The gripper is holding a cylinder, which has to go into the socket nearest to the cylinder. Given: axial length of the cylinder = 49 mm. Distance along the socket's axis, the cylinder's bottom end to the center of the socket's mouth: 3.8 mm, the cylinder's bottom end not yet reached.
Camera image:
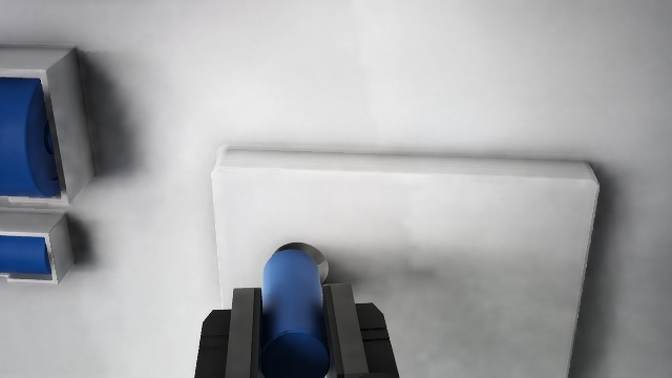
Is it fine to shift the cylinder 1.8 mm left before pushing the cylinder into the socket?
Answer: No. That move goes the wrong way. Swing the cylinder's back end 7° left and 11° away from the camera, pivoting on its leading end. Move the cylinder 1.8 mm right. Then push it straight in.
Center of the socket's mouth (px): [298, 267]
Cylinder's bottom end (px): [291, 274]
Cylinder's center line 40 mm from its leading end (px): [294, 342]
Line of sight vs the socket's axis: 33°
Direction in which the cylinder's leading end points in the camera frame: [-0.07, -0.30, 0.95]
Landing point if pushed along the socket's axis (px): [292, 267]
